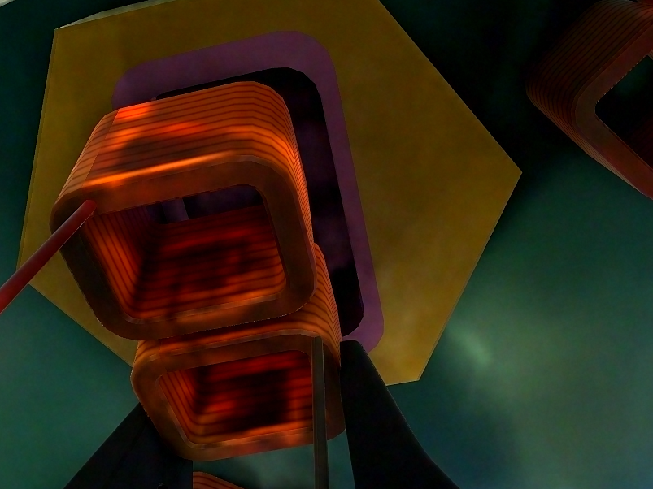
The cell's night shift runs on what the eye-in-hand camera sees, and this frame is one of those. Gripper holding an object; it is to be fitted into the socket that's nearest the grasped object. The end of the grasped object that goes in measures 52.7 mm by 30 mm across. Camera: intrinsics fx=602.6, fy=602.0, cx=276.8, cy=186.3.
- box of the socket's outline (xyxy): [127, 59, 369, 361]
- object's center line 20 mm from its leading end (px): (219, 324)
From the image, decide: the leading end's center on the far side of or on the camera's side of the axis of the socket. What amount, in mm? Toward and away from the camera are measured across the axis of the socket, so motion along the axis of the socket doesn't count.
1 mm to the camera's side
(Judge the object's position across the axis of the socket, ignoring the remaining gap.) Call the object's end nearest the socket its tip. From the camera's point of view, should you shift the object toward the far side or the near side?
The far side
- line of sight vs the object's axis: 37 deg
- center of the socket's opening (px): (257, 226)
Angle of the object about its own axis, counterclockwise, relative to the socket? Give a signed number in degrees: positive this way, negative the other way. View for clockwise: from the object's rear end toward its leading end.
0
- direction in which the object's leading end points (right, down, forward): [-0.02, -0.53, 0.85]
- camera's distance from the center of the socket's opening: 10.8 cm
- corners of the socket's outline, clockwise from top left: (127, 100), (312, 59), (369, 333), (213, 361)
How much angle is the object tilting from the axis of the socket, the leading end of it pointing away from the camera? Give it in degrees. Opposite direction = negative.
-9
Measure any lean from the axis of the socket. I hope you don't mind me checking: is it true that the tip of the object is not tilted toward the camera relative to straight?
No
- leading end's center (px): (227, 237)
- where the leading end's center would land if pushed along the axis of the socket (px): (231, 218)
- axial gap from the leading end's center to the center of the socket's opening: 7 mm
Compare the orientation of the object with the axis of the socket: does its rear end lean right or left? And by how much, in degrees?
4 deg right
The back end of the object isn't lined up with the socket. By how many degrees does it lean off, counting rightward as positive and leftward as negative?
+4°
